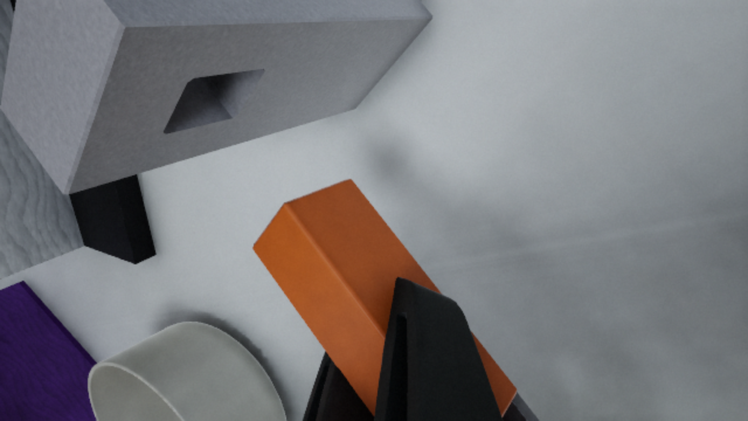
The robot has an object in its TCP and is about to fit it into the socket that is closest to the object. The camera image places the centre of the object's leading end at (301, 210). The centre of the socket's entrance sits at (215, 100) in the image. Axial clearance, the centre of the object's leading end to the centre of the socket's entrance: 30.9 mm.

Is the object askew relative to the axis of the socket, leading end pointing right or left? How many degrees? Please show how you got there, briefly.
Leading end at (301, 210)
20 mm back along its center line: (361, 290)
If it were straight, that would be at (362, 289)
The difference has a component of 1.6 px left
At about 5.12 px/mm, that's 1.6 / 5.12 = 0.3 mm
Its rear end leans asin(0.3 / 20) = 1° that way, so its leading end points right
Answer: Right, 1 degree
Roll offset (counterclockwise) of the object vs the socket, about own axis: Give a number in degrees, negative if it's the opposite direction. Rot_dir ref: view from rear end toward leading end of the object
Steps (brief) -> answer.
Across its leading end, its midline runs from (264, 225) to (333, 197)
Matched to the socket, that would run from (264, 225) to (332, 198)
So it's rolled about 1° counterclockwise
Answer: +1
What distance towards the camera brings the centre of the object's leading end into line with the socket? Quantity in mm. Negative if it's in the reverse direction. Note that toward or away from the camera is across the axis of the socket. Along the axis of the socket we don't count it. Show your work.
Leading end at (301, 210), socket at (215, 100)
Gap along the axis ≈ 30.9 mm
Pushed straight in, it lands at (211, 94)
Its miss has a component of 8.0 px towards the camera
Scale that way ≈ 2.25 px/mm
Offset = 8.0 / 2.25 = 3.6 mm
Answer: -3.6
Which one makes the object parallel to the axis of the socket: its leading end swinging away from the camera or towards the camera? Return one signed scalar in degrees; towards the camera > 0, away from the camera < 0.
+6
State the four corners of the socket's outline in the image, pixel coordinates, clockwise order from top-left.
(189, 78), (266, 68), (236, 117), (161, 135)
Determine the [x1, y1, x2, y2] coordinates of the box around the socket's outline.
[161, 68, 266, 135]
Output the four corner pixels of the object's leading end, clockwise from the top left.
(282, 201), (352, 175), (316, 217), (248, 248)
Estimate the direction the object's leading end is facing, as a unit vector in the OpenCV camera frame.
[-0.61, -0.77, 0.17]
